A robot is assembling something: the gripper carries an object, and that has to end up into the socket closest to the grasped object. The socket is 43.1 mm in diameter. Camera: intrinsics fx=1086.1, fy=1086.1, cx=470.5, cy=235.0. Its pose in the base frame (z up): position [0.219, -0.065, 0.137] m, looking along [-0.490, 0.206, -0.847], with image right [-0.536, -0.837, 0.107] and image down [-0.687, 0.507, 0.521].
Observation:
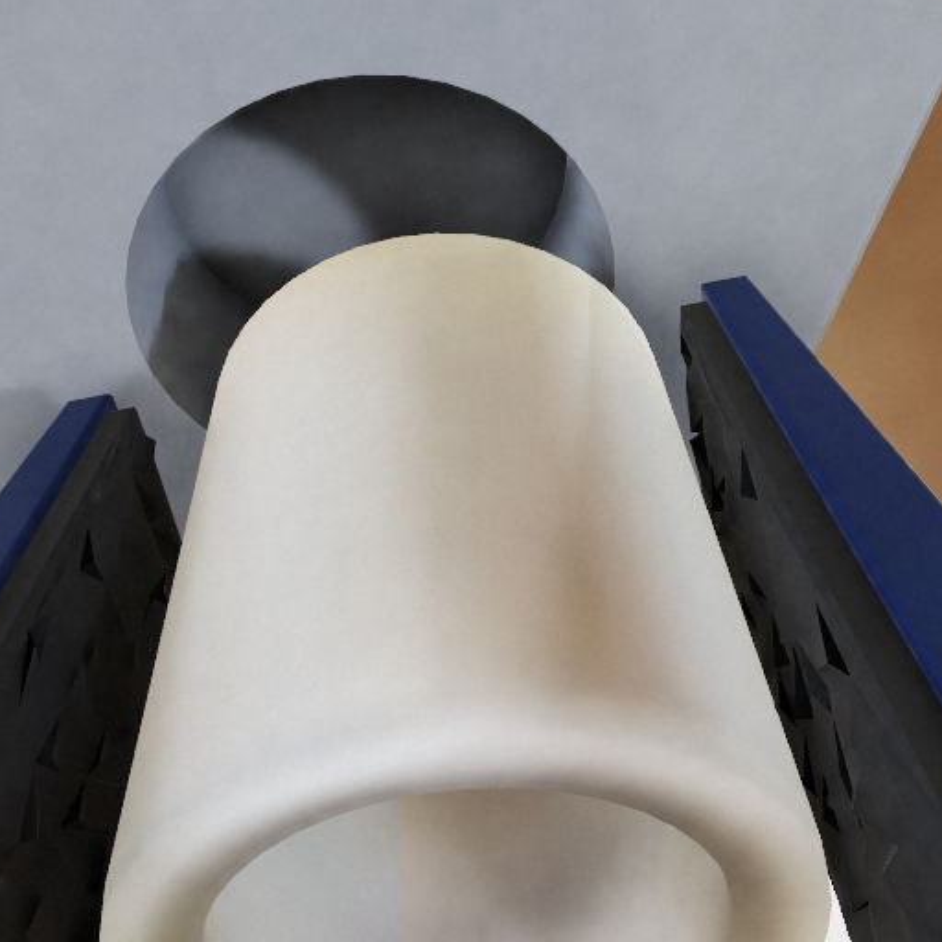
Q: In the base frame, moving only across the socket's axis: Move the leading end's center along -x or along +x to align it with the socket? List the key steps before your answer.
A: Move right ≈ -4.8 mm, along [-0.50, -0.87, 0.00]
Move farther from the camera ≈ -13.8 mm, along [-0.87, 0.50, 0.00]
x: -4.8 × -0.5 + -13.8 × -0.87 = 14.4 mm
So: +x
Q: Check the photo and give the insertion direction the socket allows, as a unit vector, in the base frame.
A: [0.00, 0.00, -1.00]
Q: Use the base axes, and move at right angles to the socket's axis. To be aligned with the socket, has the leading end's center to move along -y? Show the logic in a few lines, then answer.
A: Move right ≈ -4.8 mm, along [-0.50, -0.87, 0.00]
Move farther from the camera ≈ -13.8 mm, along [-0.87, 0.50, 0.00]
y: -4.8 × -0.87 + -13.8 × 0.5 = -2.7 mm
So: Yes
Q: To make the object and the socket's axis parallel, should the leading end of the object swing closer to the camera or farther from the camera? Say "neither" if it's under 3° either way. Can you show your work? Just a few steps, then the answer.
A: If it were straight, the object would be seen about 41° from end-on
It's seen about 40° from end-on
Its back end leans 41 - 40 = 1° closer to the camera, so its leading end points farther from the camera
So: neither
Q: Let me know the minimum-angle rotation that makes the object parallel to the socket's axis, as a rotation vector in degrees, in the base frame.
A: [2, -2, 0]
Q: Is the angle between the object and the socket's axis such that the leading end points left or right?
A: Right
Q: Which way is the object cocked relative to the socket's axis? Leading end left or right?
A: Right
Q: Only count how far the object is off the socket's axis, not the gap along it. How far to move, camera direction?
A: 13.8 mm toward the camera.
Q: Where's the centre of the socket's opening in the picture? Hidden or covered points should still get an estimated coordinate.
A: (376, 299)
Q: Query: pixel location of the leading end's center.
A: (440, 418)
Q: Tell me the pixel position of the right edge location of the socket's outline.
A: (614, 276)
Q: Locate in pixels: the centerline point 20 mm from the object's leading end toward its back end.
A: (449, 583)
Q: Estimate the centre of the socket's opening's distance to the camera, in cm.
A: 9.8 cm
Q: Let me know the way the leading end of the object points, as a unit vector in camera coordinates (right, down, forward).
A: [-0.06, -0.51, 0.86]
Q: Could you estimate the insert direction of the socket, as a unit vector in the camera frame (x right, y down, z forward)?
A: [-0.11, -0.52, 0.85]
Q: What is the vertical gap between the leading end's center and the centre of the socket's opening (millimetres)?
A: 1.0
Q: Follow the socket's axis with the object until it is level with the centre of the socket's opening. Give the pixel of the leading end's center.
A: (439, 411)
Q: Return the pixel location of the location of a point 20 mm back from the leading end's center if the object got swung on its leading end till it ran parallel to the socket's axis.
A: (461, 584)
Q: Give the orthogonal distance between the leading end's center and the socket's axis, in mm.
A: 14.6
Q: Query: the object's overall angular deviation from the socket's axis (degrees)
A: 3
